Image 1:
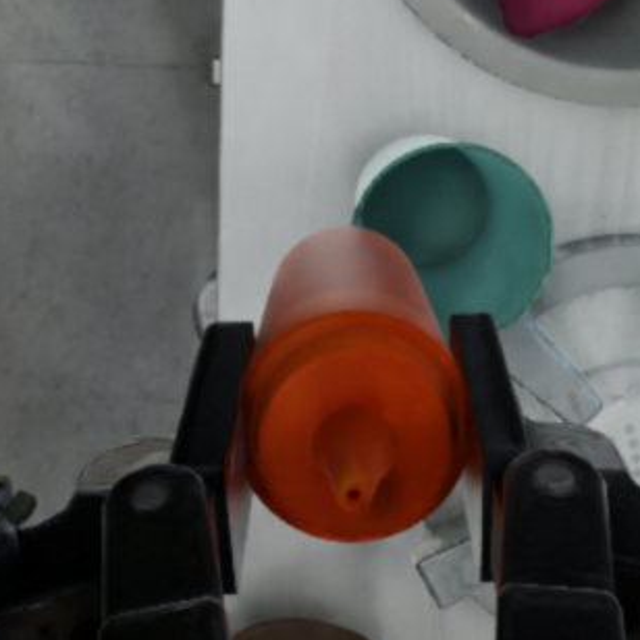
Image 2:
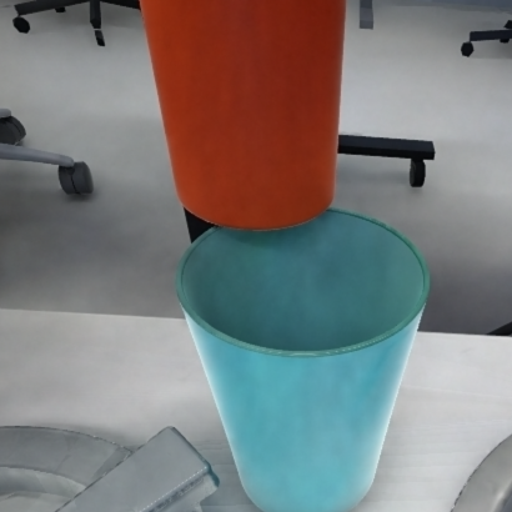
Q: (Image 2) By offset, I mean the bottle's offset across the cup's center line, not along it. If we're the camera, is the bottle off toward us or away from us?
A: away from us
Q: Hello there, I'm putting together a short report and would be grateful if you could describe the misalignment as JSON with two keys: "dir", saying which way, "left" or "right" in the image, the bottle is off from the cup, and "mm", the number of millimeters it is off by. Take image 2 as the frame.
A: {"dir": "left", "mm": 8.7}
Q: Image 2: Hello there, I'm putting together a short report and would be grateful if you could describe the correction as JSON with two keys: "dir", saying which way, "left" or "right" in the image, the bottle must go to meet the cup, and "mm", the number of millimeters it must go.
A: {"dir": "right", "mm": 8.7}
